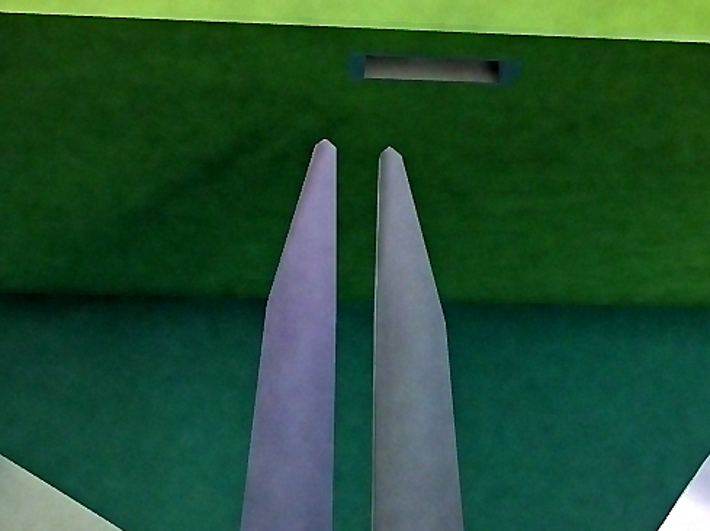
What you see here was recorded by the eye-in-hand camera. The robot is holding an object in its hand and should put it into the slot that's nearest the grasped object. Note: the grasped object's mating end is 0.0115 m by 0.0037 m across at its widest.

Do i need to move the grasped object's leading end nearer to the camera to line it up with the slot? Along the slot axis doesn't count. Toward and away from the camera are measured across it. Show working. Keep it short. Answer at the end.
Leading end at x=356, y=140, slot at x=434, y=69
Gap along the axis ≈ 8.0 mm
Pushed straight in, it lands at x=358, y=54
Its miss has a component of 15.1 px nearer to the camera
Scale that way ≈ 5.17 px/mm
Offset = 15.1 / 5.17 = 2.9 mm
Answer: No

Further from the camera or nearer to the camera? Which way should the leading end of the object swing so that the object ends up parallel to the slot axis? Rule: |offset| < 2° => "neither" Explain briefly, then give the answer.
Leading end at x=356, y=140
20 mm back along its center line: x=353, y=383
If it were straight, that would be at x=352, y=381
The difference has a component of 2.8 px further from the camera
At about 2.13 px/mm, that's 2.8 / 2.13 = 1.3 mm
Its rear end leans asin(1.3 / 20) = 4° that way, so its leading end points nearer to the camera
Answer: Further

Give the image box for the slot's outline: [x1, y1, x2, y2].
[363, 55, 507, 83]

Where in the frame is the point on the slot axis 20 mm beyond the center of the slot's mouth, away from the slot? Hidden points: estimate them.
x=436, y=290

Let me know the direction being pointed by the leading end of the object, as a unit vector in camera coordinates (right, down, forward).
[0.00, -0.97, 0.25]

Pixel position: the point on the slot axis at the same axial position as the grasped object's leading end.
x=435, y=154
